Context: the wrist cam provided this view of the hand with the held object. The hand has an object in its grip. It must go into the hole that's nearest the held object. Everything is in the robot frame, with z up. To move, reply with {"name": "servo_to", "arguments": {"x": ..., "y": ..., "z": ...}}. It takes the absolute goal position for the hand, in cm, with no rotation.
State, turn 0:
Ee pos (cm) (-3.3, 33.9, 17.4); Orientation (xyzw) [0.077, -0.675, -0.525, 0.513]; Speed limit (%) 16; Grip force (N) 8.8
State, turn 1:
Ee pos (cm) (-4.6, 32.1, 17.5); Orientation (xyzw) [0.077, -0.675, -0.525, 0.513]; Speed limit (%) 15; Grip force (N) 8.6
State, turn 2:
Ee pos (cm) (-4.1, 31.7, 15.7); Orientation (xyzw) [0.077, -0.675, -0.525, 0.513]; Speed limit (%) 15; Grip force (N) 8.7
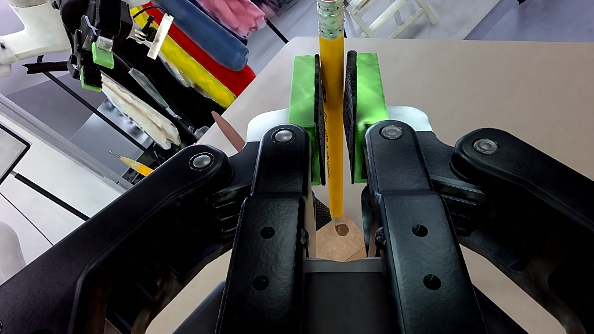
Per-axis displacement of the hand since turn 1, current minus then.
(0.5, -0.4, -1.8)
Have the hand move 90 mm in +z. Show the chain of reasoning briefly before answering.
Now at (-4.1, 31.7, 15.7)
Move by (0.0, 0.0, 9.0)
x: -4.1 + 0.0 = -4.1
y: 31.7 + 0.0 = 31.7
z: 15.7 + 9.0 = 24.7
Answer: {"name": "servo_to", "arguments": {"x": -4.1, "y": 31.7, "z": 24.7}}
